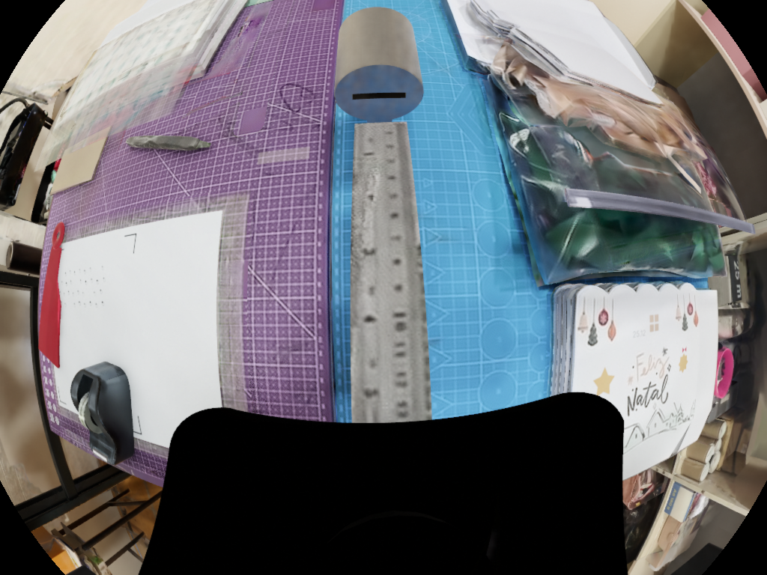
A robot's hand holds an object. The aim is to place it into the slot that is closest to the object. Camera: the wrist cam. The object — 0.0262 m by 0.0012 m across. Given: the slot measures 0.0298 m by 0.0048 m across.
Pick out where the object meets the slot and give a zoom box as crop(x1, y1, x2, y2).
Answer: crop(230, 50, 480, 300)
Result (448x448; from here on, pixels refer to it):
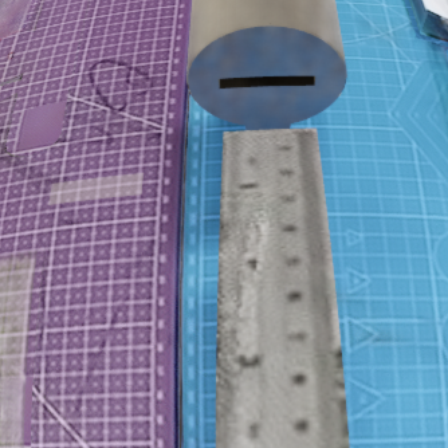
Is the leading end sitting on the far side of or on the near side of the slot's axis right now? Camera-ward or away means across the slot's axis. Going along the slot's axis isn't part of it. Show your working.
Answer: Leading end at [270, 130], slot at [266, 81]
Gap along the axis ≈ 23.8 mm
Pushed straight in, it lands at [267, 72]
Its miss has a component of 8.6 px to the near side
Scale that way ≈ 2.09 px/mm
Offset = 8.6 / 2.09 = 4.1 mm
So: Near side
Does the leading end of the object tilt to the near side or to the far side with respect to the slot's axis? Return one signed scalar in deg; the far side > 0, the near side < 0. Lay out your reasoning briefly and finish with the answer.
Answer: If it were straight, the object would be seen about 52° from end-on
It's seen about 39° from end-on
Its back end leans 52 - 39 = 13° to the near side, so its leading end points to the far side
So: 13
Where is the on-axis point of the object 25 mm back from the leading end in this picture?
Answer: [272, 191]
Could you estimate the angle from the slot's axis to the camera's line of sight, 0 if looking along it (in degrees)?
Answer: 47°
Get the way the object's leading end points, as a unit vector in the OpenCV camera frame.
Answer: [-0.03, -0.95, 0.32]
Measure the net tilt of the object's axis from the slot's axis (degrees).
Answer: 13°
